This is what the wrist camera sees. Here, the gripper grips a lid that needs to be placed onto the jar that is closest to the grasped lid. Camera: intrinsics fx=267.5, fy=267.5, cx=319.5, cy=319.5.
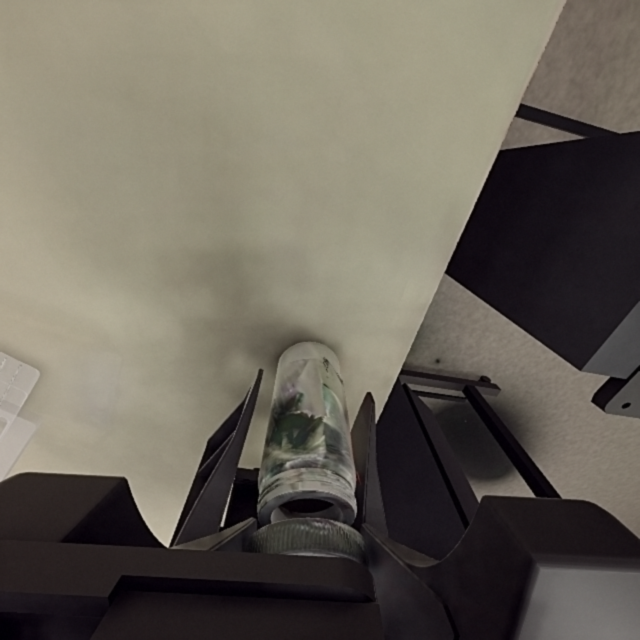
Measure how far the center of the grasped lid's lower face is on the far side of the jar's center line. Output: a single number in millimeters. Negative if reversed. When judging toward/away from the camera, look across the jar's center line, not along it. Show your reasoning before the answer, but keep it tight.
Leading end at [306, 547], jar at [307, 518]
Gap along the axis ≈ 8.4 mm
Pushed straight on, it lands at [306, 525]
Its miss has a component of 6.8 px further from the camera
Scale that way ≈ 1.13 px/mm
Offset = 6.8 / 1.13 = 6.0 mm
So: +6.0
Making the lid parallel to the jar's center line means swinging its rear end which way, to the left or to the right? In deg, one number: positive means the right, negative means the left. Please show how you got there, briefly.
Leading end at [306, 547]
10 mm back along its center line: [305, 577]
If it were straight, that would be at [306, 577]
The difference has a component of 0.2 px to the left
At about 2.46 px/mm, that's 0.2 / 2.46 = 0.1 mm
Its rear end leans asin(0.1 / 10) = 1° that way, so its leading end points to the right
So: +1
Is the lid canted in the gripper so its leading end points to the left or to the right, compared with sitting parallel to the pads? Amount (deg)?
Unclear from this view: probably between 8° left and 32° right. I'd look again from closer, or from another side.
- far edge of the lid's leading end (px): [306, 572]
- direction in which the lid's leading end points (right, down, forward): [-0.02, -0.49, 0.87]
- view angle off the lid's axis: 70°
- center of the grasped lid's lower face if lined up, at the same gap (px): [306, 540]
